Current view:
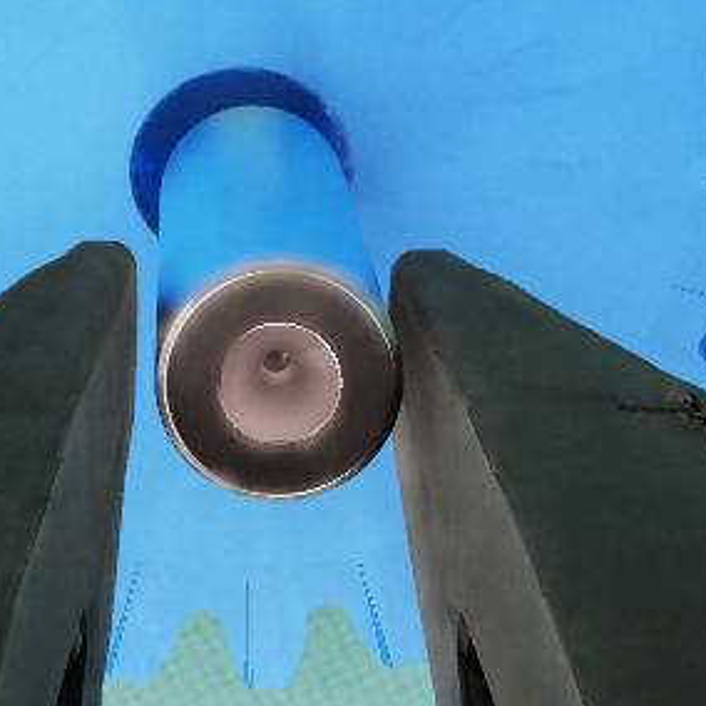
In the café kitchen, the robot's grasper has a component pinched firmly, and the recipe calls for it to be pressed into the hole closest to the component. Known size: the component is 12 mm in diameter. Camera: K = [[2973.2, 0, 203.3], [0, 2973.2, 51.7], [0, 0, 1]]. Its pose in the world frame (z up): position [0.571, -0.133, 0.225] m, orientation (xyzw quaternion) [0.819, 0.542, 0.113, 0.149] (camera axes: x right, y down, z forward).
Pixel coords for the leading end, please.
[253, 196]
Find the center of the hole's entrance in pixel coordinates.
[241, 170]
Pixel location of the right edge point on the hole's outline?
[344, 161]
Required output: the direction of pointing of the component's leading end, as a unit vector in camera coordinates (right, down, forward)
[-0.01, -0.13, 0.99]
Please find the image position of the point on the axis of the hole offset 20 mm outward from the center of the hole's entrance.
[252, 306]
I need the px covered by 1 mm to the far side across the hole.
13.9
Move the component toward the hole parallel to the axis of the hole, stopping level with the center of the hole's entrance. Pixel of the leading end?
[250, 170]
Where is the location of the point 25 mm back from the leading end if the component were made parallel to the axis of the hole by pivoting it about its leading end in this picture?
[270, 377]
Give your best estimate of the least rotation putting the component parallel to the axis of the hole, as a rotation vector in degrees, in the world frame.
[5, 13, 0]
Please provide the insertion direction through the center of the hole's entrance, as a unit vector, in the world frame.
[0.00, 0.00, -1.00]
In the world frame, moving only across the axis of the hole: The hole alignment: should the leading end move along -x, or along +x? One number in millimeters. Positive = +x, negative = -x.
-0.3
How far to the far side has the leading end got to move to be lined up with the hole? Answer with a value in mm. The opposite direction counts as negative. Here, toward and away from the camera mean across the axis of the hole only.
-0.1
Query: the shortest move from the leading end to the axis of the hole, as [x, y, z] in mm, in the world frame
[-0.3, -0.6, 0.0]
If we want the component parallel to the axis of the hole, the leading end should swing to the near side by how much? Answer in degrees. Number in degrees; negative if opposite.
+14.0
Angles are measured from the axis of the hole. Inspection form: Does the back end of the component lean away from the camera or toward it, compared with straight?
The back end leans 14.0° toward the camera.
